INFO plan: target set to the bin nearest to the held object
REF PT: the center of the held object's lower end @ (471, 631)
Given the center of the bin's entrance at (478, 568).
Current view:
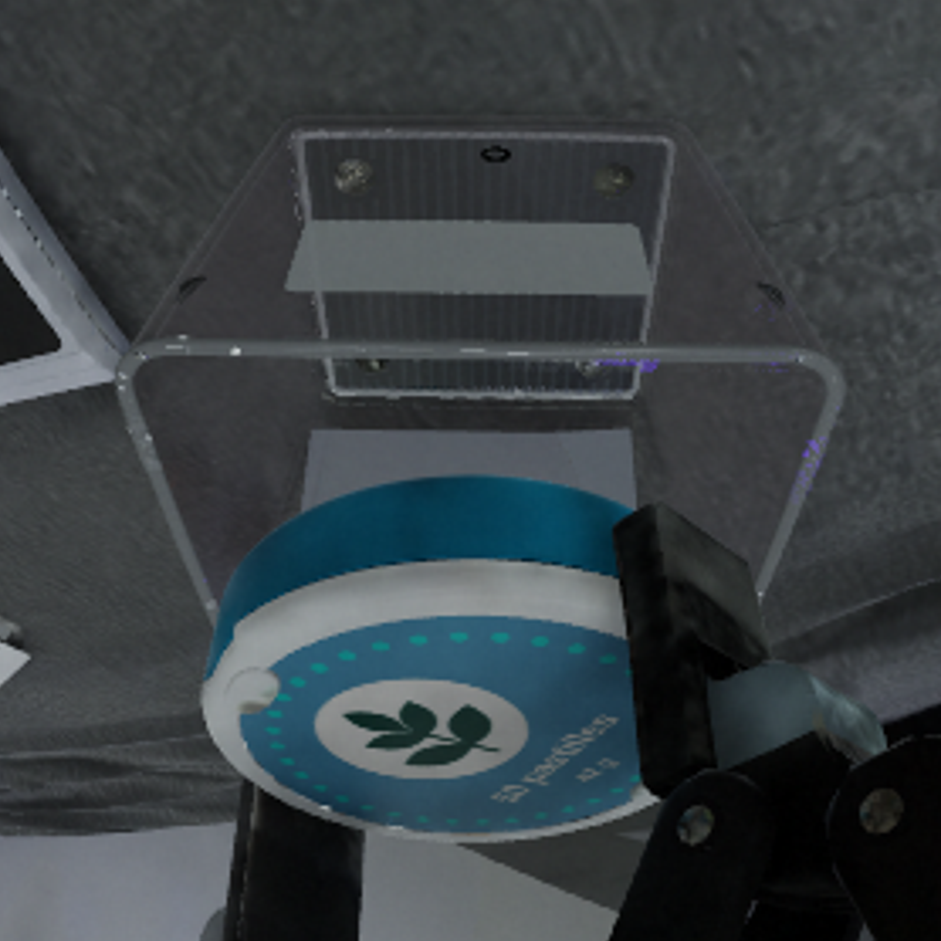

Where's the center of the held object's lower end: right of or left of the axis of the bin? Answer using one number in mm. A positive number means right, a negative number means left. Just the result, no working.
-1.1

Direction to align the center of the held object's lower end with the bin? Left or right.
Right

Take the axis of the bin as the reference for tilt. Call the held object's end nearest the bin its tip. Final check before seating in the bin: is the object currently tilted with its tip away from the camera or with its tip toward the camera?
It is tilted with its tip 5° away from the camera.
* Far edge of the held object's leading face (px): (470, 742)
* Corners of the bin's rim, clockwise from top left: (114, 355), (844, 364), (713, 690), (246, 685)
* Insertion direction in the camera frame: [-0.01, -0.69, 0.72]
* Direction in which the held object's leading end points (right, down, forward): [-0.04, -0.62, 0.78]
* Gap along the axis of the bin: 12.1 mm
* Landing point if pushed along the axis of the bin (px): (472, 567)
